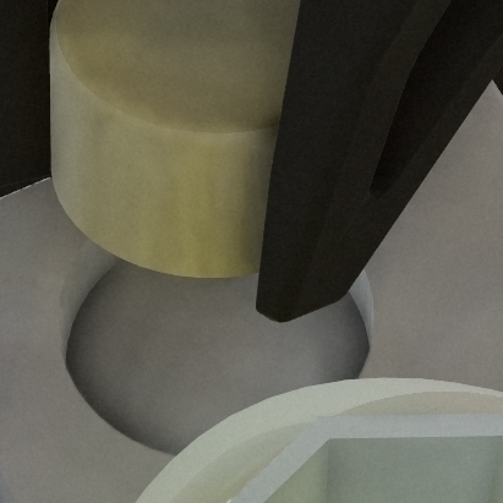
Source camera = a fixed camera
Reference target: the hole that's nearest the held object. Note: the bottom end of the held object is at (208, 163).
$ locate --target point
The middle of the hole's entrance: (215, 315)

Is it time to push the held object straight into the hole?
Not yet. Tilt the held object's rear end 4° left and 15° closer to the camera, pivoting on its lower end. Then slide it straight in.
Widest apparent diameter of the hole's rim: 317 px
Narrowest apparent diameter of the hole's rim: 279 px
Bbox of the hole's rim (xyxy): [57, 179, 372, 458]
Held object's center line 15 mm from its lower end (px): (212, 61)
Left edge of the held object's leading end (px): (50, 163)
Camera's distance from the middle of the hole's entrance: 29.6 cm
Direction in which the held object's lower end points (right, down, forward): [-0.02, 0.68, 0.73]

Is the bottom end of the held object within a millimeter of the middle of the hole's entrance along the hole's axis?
No
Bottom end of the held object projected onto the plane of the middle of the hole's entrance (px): (215, 312)
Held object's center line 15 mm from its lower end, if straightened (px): (204, 90)
